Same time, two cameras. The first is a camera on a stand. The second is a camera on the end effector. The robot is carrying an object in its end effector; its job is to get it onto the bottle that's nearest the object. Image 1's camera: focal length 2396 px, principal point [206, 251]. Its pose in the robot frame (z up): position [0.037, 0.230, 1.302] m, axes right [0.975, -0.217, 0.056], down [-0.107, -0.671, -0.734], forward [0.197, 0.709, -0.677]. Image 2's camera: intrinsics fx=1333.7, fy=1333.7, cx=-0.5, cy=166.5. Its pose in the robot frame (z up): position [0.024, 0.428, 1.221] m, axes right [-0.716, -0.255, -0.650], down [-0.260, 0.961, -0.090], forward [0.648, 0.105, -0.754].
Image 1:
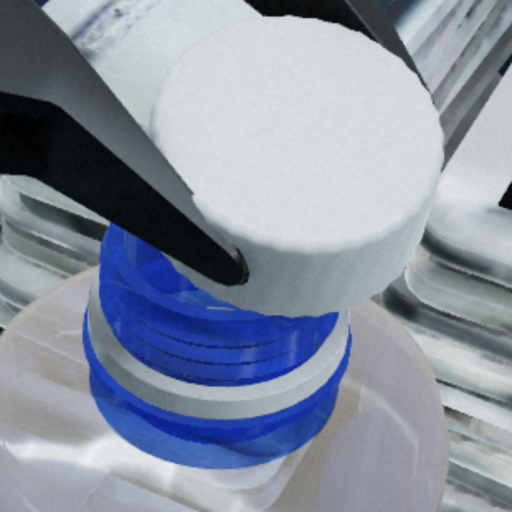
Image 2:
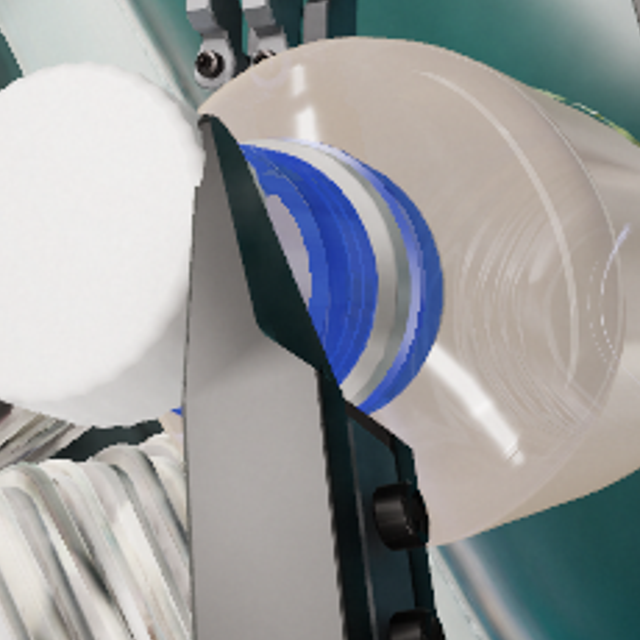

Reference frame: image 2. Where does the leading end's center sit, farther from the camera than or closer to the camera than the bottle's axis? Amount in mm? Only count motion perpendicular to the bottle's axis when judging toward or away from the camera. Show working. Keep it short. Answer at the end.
Image 2: leading end at [119, 261], bottle at [202, 282]
Image 1: leading end at [282, 197], bottle at [224, 238]
Let g be the gap along the axis, d the offset away from image 2's camera, and s the offset downward in image 2
s ≈ -1.8 mm
In image 2 it looks 9.1 mm out along the axis: 0.53 g + 0.85 d + 0.01 s = 9.1
In image 1 it looks 7.1 mm across the axis (right is positive): 0.85 d - 0.52 s = 7.1
Solving: g = 5.6 mm, d = 7.3 mm
Final answer: 7.3 mm farther
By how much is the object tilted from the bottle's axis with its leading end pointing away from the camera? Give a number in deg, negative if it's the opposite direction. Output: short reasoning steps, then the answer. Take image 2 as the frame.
Leading end at [119, 261]
10 mm back along its center line: [71, 237]
If it were straight, that would be at [64, 258]
The difference has a component of 4.3 px closer to the camera
At about 7.52 px/mm, that's 4.3 / 7.52 = 0.6 mm
Its rear end leans asin(0.6 / 10) = 3° that way, so its leading end points farther from the camera
Final answer: 3
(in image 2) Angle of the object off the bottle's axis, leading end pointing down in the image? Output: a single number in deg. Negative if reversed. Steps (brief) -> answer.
Leading end at [119, 261]
10 mm back along its center line: [71, 237]
If it were straight, that would be at [64, 258]
The difference has a component of 21.0 px up in the image
At about 9.51 px/mm, that's 21.0 / 9.51 = 2.2 mm
Its rear end leans asin(2.2 / 10) = 13° that way, so its leading end points down in the image
Final answer: 13
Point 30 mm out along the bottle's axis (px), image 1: [239, 54]
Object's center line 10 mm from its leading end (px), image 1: [293, 151]
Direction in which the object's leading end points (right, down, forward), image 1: [-0.11, 0.56, 0.82]
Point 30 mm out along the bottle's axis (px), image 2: [30, 275]
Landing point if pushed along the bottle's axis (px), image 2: [149, 263]
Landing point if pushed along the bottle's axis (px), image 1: [279, 231]
